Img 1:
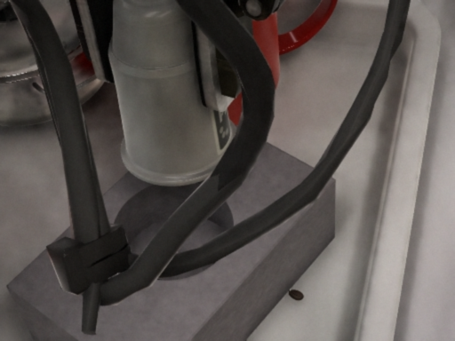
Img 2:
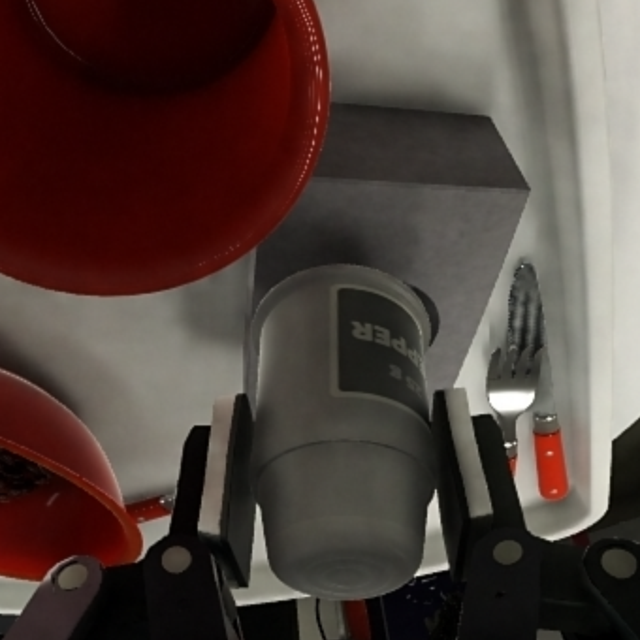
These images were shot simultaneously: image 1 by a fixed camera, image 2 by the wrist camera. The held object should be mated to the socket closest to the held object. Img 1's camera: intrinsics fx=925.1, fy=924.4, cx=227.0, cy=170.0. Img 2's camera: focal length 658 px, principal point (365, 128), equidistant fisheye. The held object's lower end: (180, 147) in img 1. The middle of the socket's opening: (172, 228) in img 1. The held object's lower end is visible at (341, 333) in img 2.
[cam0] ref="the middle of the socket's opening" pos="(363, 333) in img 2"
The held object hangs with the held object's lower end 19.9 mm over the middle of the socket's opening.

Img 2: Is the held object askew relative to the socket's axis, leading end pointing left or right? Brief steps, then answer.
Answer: Leading end at (341, 333)
50 mm back along its center line: (343, 489)
If it were straight, that would be at (364, 502)
The difference has a component of 18.0 px left
At about 4.8 px/mm, that's 18.0 / 4.8 = 3.8 mm
Its rear end leans asin(3.8 / 50) = 4° that way, so its leading end points right
Answer: right

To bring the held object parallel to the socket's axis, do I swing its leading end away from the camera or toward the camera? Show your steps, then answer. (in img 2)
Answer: Leading end at (341, 333)
50 mm back along its center line: (343, 489)
If it were straight, that would be at (364, 502)
The difference has a component of 13.3 px toward the camera
At about 2.08 px/mm, that's 13.3 / 2.08 = 6.4 mm
Its rear end leans asin(6.4 / 50) = 7° that way, so its leading end points away from the camera
Answer: toward

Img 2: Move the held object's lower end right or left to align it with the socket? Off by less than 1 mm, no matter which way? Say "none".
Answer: right

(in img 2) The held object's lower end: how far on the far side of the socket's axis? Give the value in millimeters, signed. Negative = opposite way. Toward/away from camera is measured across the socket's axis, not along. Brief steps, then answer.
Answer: Img 2: leading end at (341, 333), socket at (363, 333)
Img 1: leading end at (180, 147), socket at (172, 228)
Let g be the gap along the axis, d the offset away from img 2's camera, and s the offset to the right in img 2
s ≈ -6.1 mm
In img 2 it looks -0.9 mm out along the axis: 0.76 g + 0.65 d + 0.01 s = -0.9
In img 1 it looks 30.5 mm out along the axis: 0.59 g - 0.64 d - 0.48 s = 30.5
Solving: g = 20.0 mm, d = -24.7 mm
Answer: -24.7

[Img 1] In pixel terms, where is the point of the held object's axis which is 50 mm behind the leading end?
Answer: (162, 41)

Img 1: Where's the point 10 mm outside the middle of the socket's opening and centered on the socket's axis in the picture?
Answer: (169, 213)

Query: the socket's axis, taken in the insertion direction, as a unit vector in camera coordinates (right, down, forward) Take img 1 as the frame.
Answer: [0.08, 0.63, 0.77]

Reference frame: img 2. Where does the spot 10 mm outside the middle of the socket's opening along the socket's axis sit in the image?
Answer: (367, 357)

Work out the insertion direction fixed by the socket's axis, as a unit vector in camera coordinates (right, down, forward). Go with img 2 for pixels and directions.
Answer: [-0.12, -0.51, 0.85]

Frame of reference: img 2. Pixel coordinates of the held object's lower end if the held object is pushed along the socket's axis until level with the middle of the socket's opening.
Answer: (334, 281)

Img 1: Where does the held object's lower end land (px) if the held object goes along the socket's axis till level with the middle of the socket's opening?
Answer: (186, 178)

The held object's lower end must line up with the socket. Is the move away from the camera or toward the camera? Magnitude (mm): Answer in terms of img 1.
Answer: toward, 23.4 mm

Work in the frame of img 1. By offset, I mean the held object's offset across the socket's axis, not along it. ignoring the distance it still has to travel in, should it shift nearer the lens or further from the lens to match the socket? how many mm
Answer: nearer the lens, 23.4 mm
